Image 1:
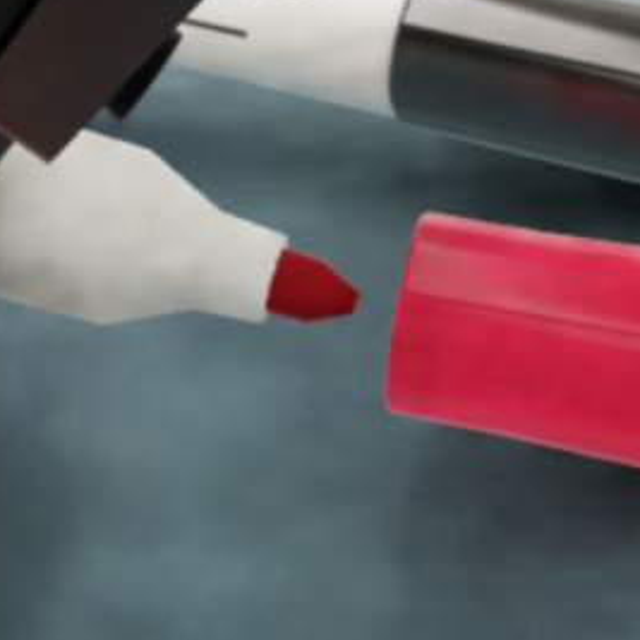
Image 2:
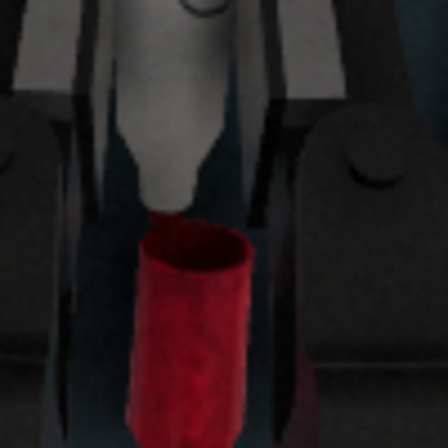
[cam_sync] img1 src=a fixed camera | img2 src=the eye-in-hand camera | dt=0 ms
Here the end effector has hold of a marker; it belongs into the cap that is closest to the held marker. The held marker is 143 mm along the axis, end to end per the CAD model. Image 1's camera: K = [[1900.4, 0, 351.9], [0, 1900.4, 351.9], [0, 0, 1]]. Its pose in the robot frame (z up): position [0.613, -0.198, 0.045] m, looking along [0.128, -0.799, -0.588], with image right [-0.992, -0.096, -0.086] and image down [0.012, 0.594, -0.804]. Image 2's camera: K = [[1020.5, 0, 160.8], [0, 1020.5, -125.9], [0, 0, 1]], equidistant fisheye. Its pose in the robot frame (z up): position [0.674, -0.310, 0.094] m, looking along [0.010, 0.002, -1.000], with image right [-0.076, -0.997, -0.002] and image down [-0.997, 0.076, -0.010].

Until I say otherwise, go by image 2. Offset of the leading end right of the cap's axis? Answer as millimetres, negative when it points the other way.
-4

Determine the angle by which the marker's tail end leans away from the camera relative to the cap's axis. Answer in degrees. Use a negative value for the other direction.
-7

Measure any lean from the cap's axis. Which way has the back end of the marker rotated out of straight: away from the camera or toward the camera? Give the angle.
Toward the camera, 7°

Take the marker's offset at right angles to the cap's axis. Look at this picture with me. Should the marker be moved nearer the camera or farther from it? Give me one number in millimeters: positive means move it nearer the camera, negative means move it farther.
-3 mm

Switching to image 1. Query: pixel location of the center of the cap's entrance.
[406, 311]

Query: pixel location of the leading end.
[356, 303]

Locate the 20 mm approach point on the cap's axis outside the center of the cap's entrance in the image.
[142, 261]

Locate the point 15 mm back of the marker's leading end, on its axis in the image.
[152, 245]

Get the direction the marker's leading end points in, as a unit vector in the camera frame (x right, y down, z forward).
[0.96, 0.28, -0.04]

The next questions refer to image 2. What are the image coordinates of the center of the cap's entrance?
[196, 246]

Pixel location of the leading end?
[165, 236]

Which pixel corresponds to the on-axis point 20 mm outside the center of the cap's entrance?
[204, 107]

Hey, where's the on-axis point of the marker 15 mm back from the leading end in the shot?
[169, 136]

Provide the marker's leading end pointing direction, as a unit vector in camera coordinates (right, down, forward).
[-0.03, 0.96, 0.27]

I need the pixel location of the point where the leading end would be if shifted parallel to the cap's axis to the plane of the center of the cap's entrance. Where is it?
[164, 256]

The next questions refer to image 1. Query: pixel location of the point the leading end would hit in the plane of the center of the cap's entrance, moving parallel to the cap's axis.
[398, 310]

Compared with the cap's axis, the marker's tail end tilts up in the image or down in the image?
up

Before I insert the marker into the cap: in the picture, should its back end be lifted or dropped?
Dropped
